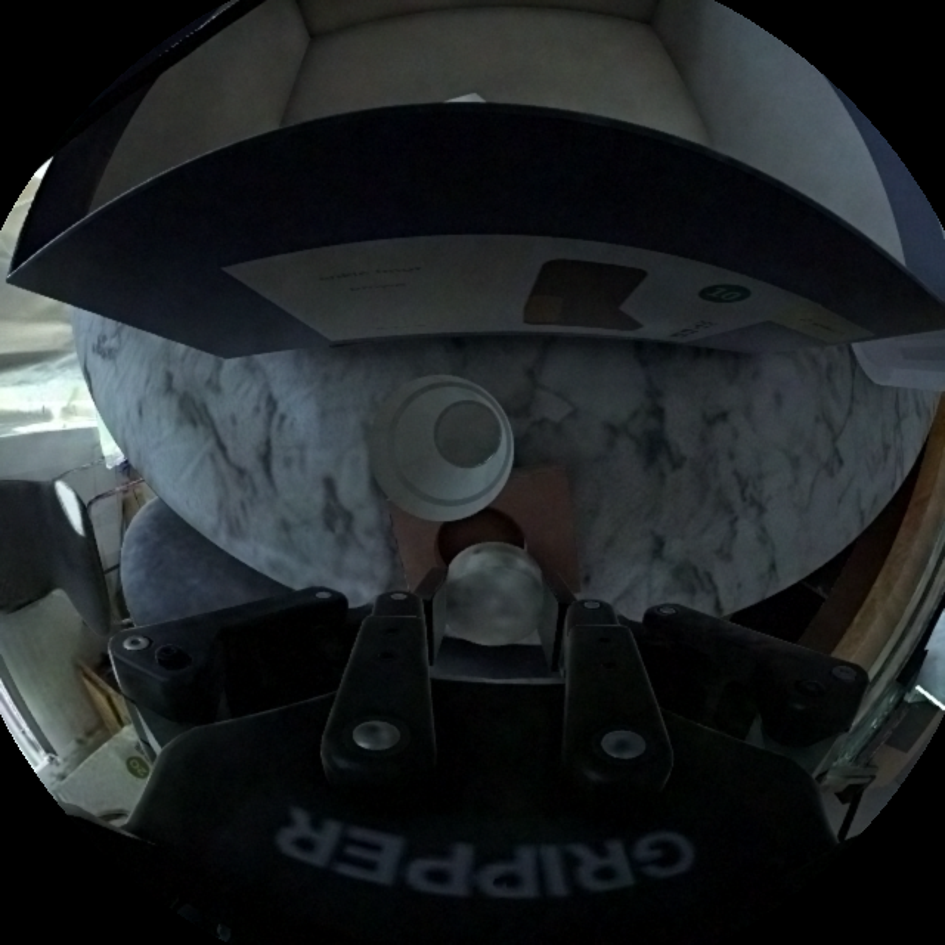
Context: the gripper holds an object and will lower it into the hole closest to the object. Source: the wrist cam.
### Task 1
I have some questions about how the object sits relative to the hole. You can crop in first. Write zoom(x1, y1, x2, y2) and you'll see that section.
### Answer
zoom(370, 440, 570, 640)
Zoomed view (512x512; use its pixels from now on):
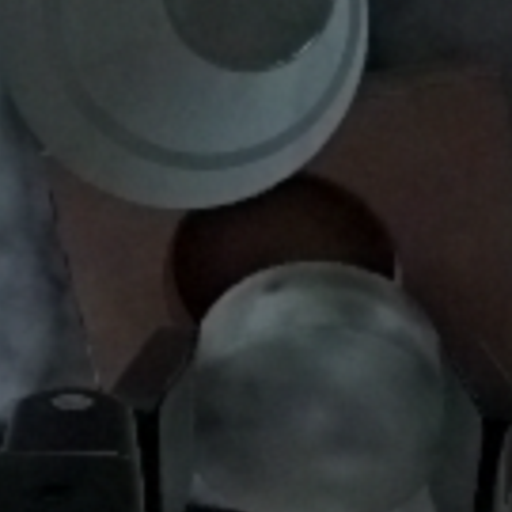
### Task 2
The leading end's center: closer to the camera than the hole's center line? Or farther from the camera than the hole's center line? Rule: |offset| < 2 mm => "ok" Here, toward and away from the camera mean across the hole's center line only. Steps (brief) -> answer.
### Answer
Leading end at (316, 367), hole at (280, 285)
Gap along the axis ≈ 11.6 mm
Pushed straight in, it lands at (317, 336)
Its miss has a component of 48.2 px farther from the camera
Scale that way ≈ 5.83 px/mm
Offset = 48.2 / 5.83 = 8.3 mm
So: farther
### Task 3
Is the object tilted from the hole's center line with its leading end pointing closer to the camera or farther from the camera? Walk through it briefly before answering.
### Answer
Leading end at (316, 367)
10 mm back along its center line: (314, 409)
If it were straight, that would be at (315, 398)
The difference has a component of 11.5 px farther from the camera
At about 6.3 px/mm, that's 11.5 / 6.3 = 1.8 mm
Its back end leans asin(1.8 / 10) = 10° that way, so its leading end points closer to the camera
So: closer
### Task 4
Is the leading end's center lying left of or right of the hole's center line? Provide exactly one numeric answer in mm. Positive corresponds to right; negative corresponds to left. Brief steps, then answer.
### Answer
Leading end at (316, 367), hole at (280, 285)
Gap along the axis ≈ 11.6 mm
Pushed straight in, it lands at (317, 336)
Its miss has a component of 40.4 px right
Scale that way ≈ 6.36 px/mm
Offset = 40.4 / 6.36 = 6.4 mm
So: +6.4
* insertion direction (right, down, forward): [0.07, -0.15, 0.99]
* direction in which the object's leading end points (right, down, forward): [0.08, -0.32, 0.94]
